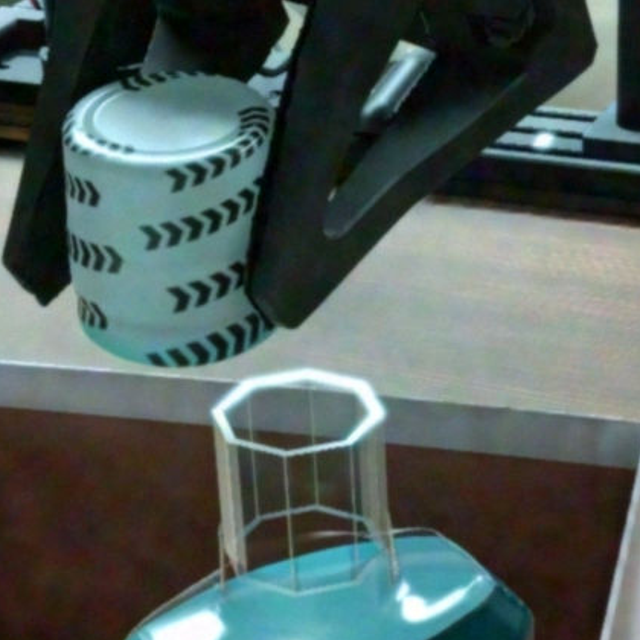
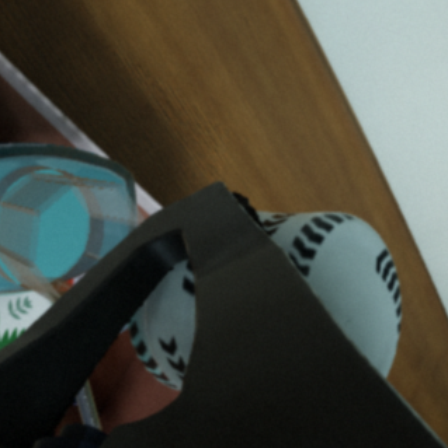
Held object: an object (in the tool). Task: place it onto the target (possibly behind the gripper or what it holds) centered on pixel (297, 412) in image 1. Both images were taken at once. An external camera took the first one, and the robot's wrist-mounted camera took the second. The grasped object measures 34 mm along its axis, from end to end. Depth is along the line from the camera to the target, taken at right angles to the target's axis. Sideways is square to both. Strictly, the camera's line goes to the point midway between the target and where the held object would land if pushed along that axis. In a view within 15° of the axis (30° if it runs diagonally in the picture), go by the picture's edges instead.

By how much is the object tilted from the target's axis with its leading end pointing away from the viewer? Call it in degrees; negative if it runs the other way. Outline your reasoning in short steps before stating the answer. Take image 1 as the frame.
Leading end at [184, 311]
30 mm back along its center line: [171, 138]
If it were straight, that would be at [167, 127]
The difference has a component of 9.1 px toward the viewer
At about 2.42 px/mm, that's 9.1 / 2.42 = 3.8 mm
Its rear end leans asin(3.8 / 30) = 7° that way, so its leading end points away from the viewer
Answer: +7

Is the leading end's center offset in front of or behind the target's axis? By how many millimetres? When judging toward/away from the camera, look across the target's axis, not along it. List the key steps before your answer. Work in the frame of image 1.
Image 1: leading end at [184, 311], target at [297, 412]
Image 2: leading end at [198, 304], target at [90, 244]
Let g be the gap along the axis, d the offset away from image 1's camera, and s the offset to the right in image 1
s ≈ -16.2 mm
In image 1 it looks 16.5 mm out along the axis: 0.87 g + 0.49 d + 0.02 s = 16.5
In image 2 it looks 5.0 mm across the axis (down is positive): 1.0 d - 0.01 s = 5.0
Solving: g = 16.6 mm, d = 4.8 mm
Answer: 4.8 mm behind

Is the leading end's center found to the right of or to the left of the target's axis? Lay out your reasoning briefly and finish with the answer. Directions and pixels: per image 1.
Leading end at [184, 311], target at [297, 412]
Gap along the axis ≈ 16.5 mm
Pushed straight on, it lands at [192, 405]
Its miss has a component of 103.9 px to the left
Scale that way ≈ 6.42 px/mm
Offset = 103.9 / 6.42 = 16.2 mm
Answer: left

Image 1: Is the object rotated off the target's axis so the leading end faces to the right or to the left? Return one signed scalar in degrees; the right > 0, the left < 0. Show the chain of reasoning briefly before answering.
Leading end at [184, 311]
30 mm back along its center line: [171, 138]
If it were straight, that would be at [167, 127]
The difference has a component of 3.5 px to the right
At about 6.87 px/mm, that's 3.5 / 6.87 = 0.5 mm
Its rear end leans asin(0.5 / 30) = 1° that way, so its leading end points to the left
Answer: -1

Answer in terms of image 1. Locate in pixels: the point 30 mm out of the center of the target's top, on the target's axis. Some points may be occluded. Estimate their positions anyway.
[286, 235]

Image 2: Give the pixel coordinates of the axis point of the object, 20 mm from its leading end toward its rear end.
[278, 313]

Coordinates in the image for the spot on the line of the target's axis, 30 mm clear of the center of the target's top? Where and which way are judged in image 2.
[180, 271]

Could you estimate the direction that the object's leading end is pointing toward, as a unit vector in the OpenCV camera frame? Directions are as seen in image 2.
[-0.72, 0.10, 0.69]

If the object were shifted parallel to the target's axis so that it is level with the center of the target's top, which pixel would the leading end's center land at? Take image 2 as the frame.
[150, 287]
